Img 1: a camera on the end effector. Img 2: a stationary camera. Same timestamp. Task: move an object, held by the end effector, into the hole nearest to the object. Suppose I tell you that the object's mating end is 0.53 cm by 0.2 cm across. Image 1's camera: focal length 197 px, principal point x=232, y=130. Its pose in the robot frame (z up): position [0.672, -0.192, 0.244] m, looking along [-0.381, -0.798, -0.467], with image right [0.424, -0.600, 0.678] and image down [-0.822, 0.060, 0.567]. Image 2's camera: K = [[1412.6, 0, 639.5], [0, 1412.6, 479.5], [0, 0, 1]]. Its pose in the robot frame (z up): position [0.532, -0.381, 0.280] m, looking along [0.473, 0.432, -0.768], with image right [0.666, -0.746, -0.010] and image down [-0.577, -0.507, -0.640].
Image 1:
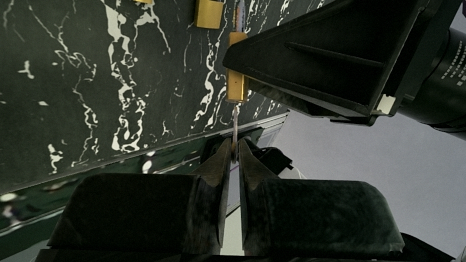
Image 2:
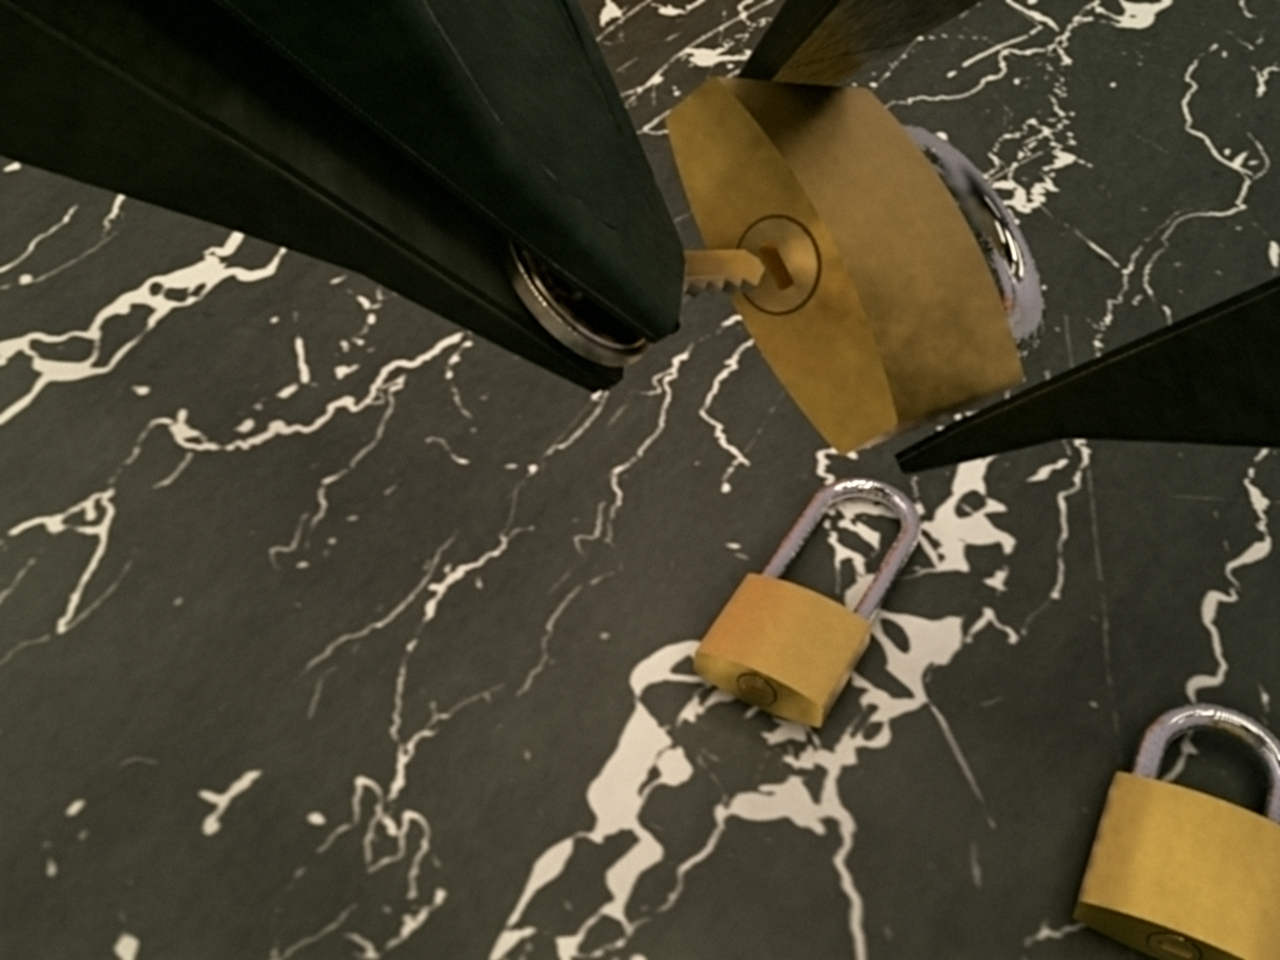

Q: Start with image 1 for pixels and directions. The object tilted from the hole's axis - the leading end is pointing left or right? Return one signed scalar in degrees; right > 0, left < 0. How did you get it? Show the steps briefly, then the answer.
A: Leading end at x=235, y=106
30 mm back along its center line: x=234, y=148
If it were straight, that would be at x=234, y=147
The difference has a component of 0.4 px right
At about 1.36 px/mm, that's 0.4 / 1.36 = 0.3 mm
Its back end leans asin(0.3 / 30) = 1° that way, so its leading end points left
So: -1

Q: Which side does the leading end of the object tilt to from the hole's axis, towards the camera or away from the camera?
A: away

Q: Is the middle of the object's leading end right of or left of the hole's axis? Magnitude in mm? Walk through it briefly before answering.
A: Leading end at x=235, y=106, hole at x=236, y=101
Gap along the axis ≈ 3.6 mm
Pushed straight in, it lands at x=236, y=101
Its miss has a component of 0.7 px left
Scale that way ≈ 1.39 px/mm
Offset = 0.7 / 1.39 = 0.5 mm
So: 0.5 mm left

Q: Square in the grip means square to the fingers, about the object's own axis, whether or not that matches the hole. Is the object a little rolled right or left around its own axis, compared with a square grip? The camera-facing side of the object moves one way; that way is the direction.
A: left

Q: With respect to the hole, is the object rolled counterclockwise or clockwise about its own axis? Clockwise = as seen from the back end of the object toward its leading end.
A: counterclockwise

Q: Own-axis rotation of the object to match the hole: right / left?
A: right

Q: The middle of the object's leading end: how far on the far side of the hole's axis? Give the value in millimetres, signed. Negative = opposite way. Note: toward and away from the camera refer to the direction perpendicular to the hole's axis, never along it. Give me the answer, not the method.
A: -0.3
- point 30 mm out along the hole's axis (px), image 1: x=235, y=143
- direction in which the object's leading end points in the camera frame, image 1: [0.03, -1.00, -0.06]
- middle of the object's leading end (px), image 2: x=756, y=266
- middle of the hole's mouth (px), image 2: x=776, y=265
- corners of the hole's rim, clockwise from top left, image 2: x=756, y=247, x=771, y=237, x=795, y=283, x=781, y=293
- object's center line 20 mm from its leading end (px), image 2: x=655, y=272
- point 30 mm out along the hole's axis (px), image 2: x=625, y=286
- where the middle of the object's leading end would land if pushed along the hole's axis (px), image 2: x=771, y=264
